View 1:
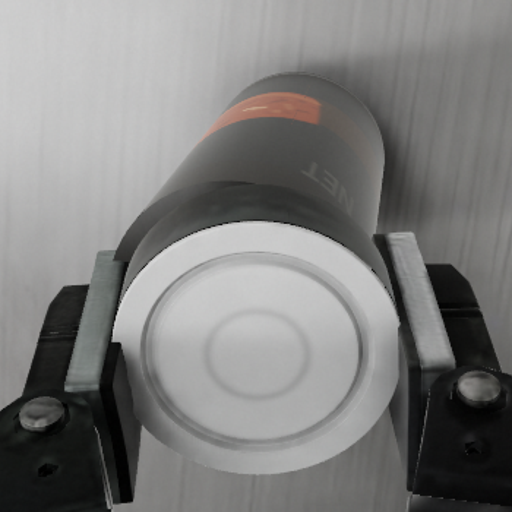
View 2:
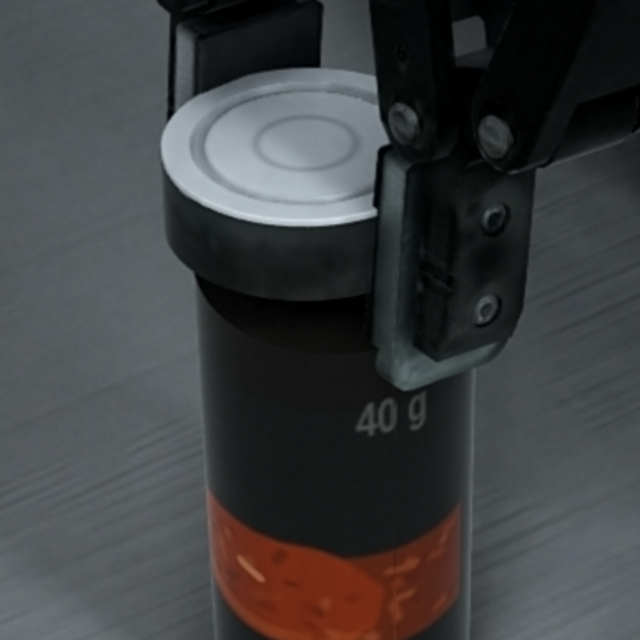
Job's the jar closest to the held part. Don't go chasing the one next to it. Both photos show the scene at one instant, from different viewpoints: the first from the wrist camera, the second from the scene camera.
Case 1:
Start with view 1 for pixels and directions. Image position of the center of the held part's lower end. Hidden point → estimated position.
(257, 308)
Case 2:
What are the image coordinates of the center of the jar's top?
(233, 306)
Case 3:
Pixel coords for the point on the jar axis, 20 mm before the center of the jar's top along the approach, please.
(209, 366)
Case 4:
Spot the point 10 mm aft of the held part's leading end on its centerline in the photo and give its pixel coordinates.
(257, 344)
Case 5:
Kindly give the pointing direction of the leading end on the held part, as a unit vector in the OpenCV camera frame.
[0.01, -0.38, 0.93]
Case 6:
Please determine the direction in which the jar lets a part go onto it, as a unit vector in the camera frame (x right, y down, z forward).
[0.16, -0.27, 0.95]
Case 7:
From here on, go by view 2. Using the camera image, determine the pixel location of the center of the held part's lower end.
(307, 220)
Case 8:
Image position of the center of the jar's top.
(334, 251)
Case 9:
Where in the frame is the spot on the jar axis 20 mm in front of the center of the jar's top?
(332, 145)
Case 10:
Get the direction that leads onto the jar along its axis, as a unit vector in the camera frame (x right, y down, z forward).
[-0.01, 0.68, 0.73]
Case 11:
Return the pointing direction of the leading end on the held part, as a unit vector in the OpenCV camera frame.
[-0.01, 0.80, 0.60]
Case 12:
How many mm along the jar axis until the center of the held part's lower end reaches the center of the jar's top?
4 mm
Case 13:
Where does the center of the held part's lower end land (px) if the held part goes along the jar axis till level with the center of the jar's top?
(308, 239)
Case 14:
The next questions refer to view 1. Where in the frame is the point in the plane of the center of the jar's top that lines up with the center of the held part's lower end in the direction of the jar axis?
(260, 298)
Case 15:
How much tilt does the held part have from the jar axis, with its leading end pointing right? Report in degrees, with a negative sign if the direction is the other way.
-10
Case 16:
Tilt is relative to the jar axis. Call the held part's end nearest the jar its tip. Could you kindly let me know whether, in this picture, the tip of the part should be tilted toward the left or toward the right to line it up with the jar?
The tip should be tilted toward the right.
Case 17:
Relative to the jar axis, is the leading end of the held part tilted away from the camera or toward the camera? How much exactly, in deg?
Toward, 3 degrees
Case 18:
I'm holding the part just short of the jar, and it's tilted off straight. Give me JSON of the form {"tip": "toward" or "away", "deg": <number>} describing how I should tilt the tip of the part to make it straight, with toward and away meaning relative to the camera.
{"tip": "away", "deg": 3}
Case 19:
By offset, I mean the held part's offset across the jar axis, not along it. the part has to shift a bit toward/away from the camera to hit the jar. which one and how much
away, 3 mm
